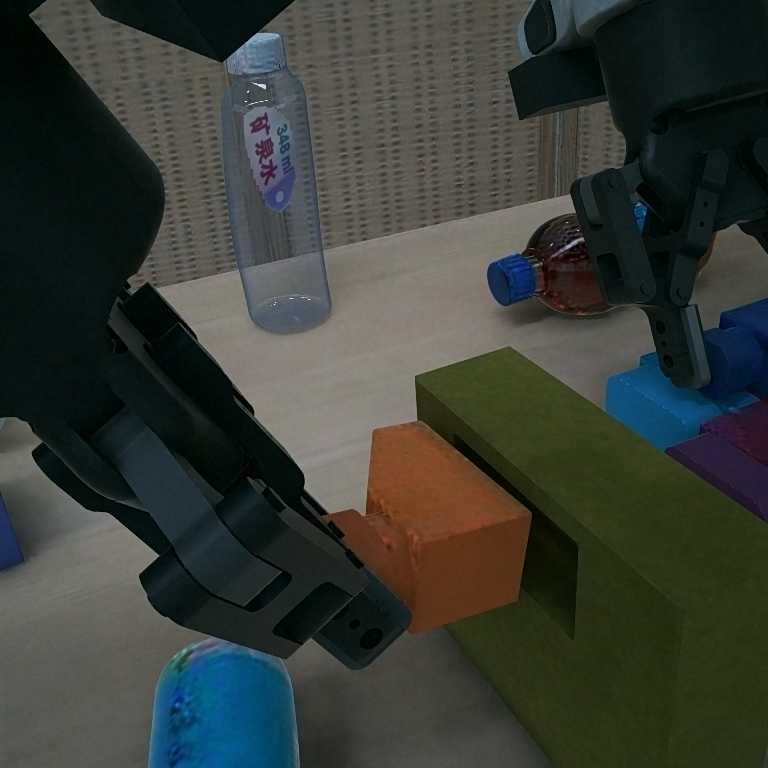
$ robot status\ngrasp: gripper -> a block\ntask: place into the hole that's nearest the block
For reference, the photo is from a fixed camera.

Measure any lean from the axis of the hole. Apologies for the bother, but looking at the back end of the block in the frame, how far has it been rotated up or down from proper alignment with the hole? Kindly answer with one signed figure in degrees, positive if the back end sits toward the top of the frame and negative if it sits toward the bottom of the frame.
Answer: +5°

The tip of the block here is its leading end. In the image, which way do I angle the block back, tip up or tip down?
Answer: Tip up

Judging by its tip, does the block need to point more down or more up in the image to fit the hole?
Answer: up

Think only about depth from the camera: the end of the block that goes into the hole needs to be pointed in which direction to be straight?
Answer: Toward the camera

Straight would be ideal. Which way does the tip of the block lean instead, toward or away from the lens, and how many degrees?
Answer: Away from the lens, 8°

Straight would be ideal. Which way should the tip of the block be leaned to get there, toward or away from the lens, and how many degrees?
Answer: Toward the lens, 8°

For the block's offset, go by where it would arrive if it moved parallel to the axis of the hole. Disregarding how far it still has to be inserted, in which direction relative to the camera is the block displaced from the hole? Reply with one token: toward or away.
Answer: away

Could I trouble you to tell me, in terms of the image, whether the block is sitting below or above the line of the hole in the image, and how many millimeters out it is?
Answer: Above, 11.8 mm

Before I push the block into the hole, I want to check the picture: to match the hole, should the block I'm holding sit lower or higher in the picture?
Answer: lower

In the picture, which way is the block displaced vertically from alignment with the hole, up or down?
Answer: Up
